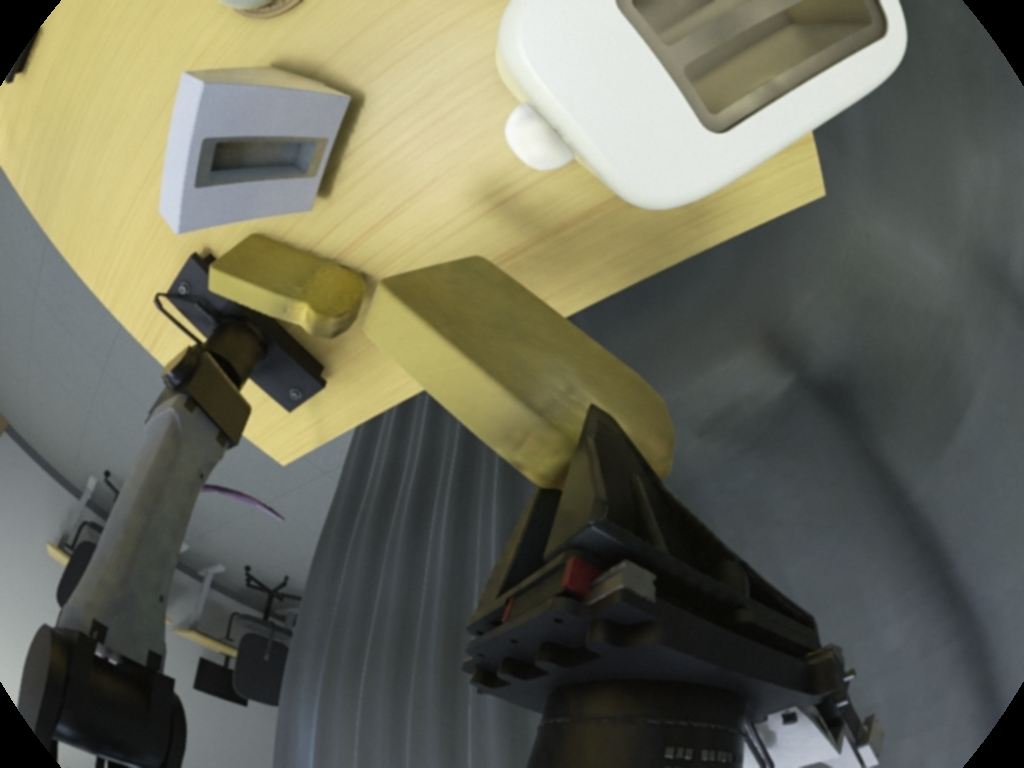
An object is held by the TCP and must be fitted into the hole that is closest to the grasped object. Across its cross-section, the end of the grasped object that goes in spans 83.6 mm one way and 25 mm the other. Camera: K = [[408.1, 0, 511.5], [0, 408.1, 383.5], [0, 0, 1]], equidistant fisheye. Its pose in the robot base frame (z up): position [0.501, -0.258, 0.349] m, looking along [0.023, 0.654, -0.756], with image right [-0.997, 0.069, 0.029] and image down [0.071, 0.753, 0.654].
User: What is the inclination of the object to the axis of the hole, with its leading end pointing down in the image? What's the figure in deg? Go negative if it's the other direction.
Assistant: -1
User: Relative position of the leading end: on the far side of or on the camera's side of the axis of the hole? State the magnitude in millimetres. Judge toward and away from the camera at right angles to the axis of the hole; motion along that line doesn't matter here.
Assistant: Camera's side, 9 mm
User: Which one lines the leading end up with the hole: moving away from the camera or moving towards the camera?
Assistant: Away
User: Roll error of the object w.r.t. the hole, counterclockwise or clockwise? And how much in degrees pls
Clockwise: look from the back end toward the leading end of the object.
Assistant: Counterclockwise, 1°
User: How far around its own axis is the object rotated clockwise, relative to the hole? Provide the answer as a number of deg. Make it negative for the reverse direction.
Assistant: -1
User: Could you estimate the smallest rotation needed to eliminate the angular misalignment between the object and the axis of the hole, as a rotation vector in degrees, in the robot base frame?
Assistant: [-1, -1, 0]
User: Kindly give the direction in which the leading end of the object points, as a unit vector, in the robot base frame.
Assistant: [0.73, -0.45, -0.52]
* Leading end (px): x=425, y=284
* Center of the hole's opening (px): x=265, y=158
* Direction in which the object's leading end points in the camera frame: [-0.77, -0.63, 0.12]
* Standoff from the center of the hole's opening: 166 mm
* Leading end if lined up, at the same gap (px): x=435, y=281
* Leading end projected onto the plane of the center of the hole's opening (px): x=254, y=158
